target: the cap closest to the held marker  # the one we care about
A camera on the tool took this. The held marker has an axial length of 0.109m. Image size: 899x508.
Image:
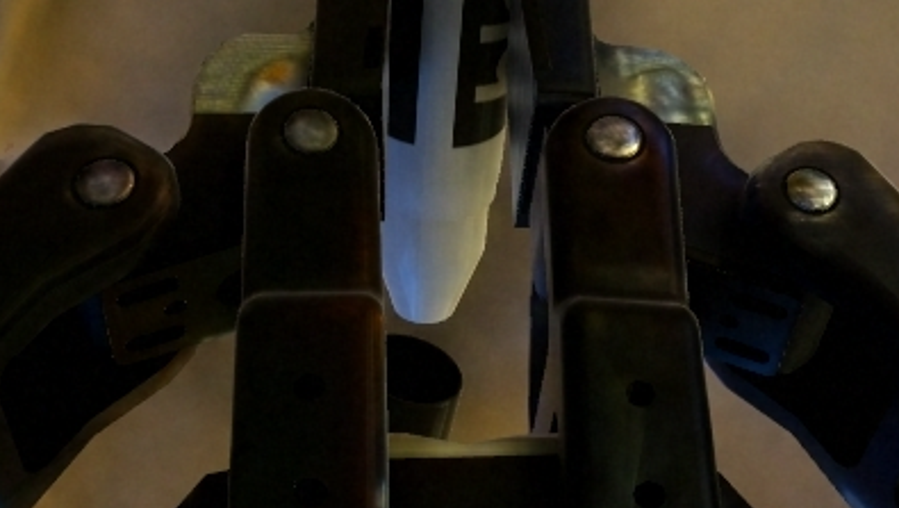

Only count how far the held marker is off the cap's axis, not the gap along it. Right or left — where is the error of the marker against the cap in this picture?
Left
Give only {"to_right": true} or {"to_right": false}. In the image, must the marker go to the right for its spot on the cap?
{"to_right": true}
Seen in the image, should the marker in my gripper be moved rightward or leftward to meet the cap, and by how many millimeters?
Rightward, 1 mm
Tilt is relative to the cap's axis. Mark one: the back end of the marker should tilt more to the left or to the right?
right
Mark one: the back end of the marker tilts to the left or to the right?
left
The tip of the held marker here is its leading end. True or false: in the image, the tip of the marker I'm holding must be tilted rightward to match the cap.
False
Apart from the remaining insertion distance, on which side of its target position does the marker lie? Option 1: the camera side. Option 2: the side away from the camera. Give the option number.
1
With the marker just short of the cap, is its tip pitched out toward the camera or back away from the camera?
Back away from the camera
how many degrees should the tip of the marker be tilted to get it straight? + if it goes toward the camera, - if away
+3°
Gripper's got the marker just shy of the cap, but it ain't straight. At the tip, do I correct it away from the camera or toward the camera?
Toward
